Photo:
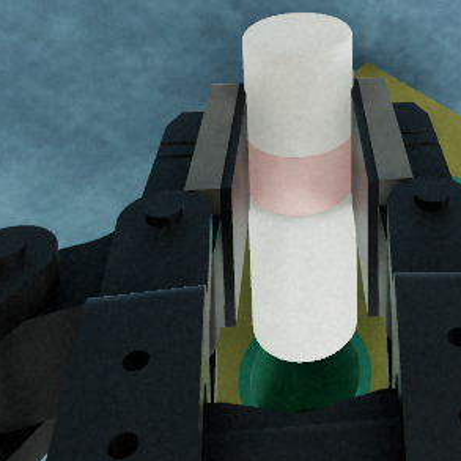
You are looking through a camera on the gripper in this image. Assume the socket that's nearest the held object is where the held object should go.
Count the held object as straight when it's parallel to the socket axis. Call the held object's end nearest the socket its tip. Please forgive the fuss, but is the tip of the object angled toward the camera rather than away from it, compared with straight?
Yes
